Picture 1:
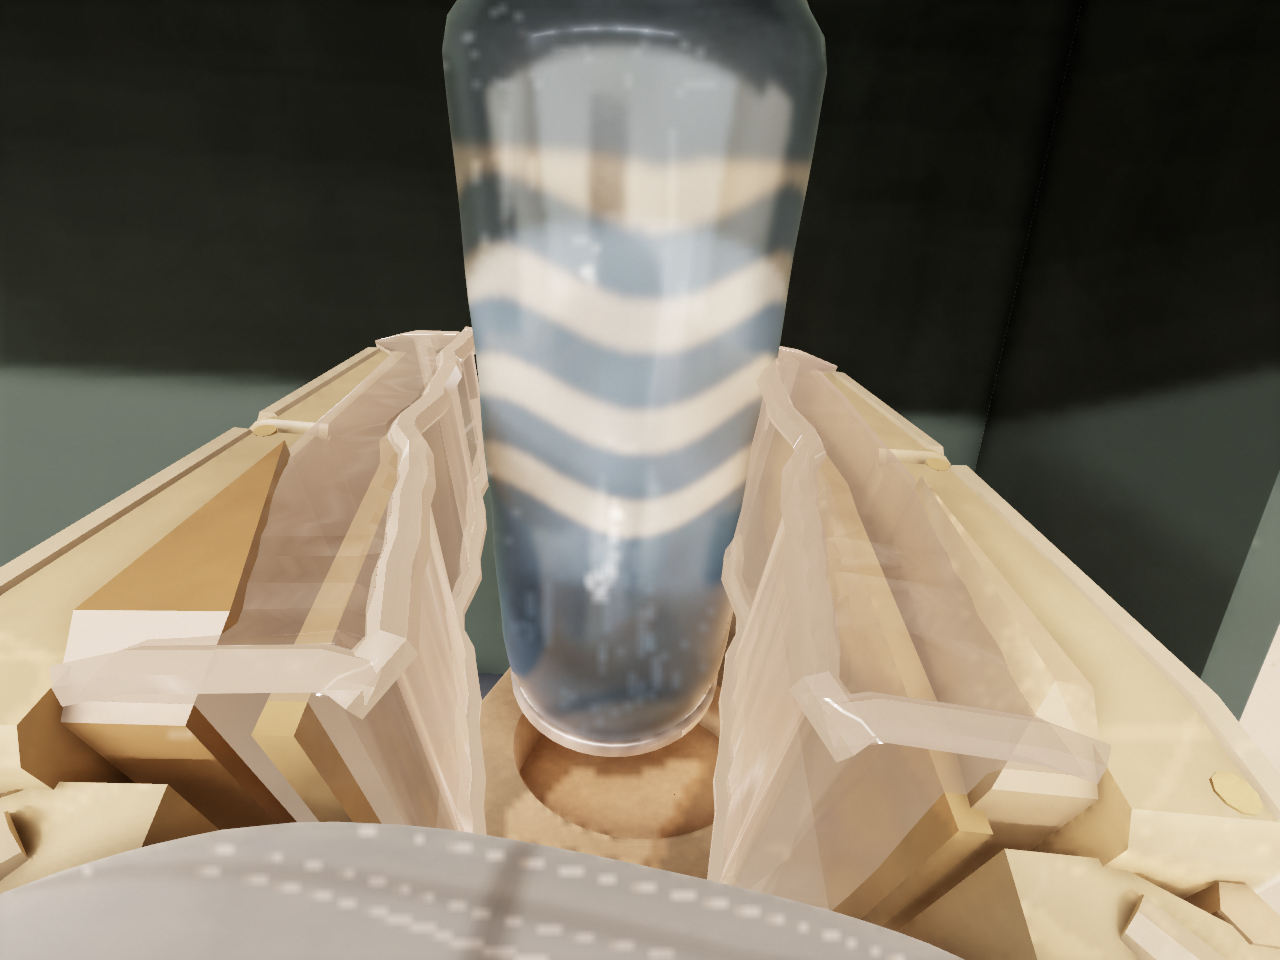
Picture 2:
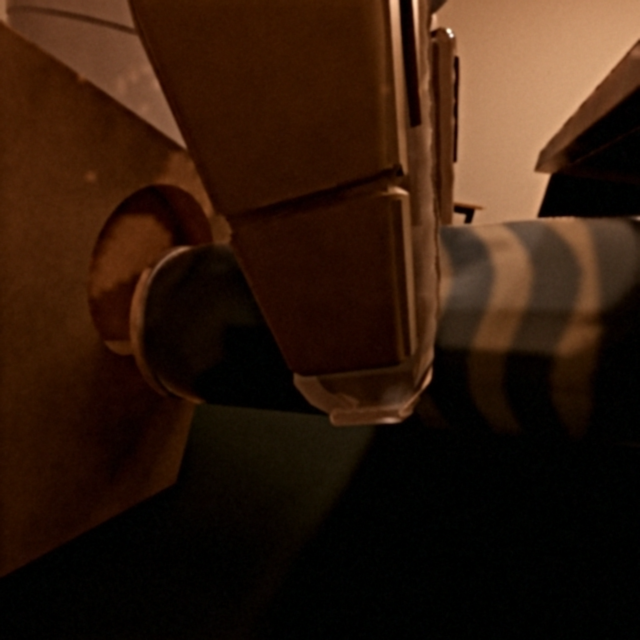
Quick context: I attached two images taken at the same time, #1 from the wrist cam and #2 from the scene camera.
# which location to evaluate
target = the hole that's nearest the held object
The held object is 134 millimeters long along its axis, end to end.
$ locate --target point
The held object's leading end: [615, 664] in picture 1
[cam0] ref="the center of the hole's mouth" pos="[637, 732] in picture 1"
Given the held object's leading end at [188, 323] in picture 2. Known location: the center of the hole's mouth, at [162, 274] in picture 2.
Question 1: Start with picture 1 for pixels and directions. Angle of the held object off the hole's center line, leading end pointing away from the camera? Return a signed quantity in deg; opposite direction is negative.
14
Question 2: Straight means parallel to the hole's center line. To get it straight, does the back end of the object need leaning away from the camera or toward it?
Away from the camera
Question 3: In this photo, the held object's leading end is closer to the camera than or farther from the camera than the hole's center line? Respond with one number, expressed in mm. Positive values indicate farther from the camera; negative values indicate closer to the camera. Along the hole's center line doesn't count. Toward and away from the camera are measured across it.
16.1
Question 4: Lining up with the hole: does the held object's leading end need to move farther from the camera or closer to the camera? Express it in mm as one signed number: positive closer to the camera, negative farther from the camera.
16.1
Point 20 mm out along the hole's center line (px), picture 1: [641, 656]
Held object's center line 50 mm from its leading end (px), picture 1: [620, 497]
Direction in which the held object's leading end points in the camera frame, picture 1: [-0.04, 0.86, 0.51]
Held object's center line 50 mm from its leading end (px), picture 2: [327, 325]
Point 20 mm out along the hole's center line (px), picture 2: [215, 289]
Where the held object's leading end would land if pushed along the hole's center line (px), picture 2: [171, 318]
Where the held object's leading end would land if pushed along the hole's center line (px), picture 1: [614, 687]
